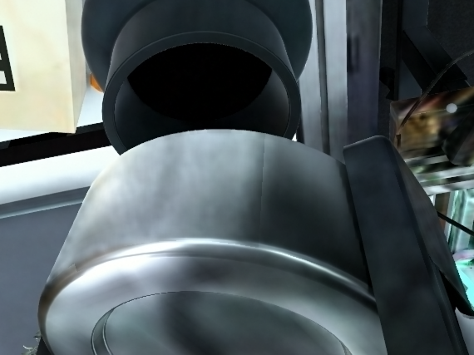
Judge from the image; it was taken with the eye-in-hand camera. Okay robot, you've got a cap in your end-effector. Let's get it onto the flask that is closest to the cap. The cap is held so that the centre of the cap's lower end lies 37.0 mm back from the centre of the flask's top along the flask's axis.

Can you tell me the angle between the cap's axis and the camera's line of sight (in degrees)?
53
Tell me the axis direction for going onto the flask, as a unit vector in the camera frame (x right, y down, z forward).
[-0.04, -0.62, 0.78]
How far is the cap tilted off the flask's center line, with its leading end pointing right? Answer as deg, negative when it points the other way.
10
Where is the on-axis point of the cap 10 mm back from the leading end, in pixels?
(228, 295)
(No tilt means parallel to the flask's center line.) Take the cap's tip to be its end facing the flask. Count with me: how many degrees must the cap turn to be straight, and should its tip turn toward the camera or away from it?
2 degrees, toward the camera.
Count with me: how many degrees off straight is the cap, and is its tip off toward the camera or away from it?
2 degrees, away from the camera.
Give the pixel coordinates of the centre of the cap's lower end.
(233, 247)
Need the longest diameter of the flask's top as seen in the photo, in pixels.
201
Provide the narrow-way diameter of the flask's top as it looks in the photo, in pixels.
156
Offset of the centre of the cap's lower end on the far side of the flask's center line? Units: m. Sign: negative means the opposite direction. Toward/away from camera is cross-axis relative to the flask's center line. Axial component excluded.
0.0005
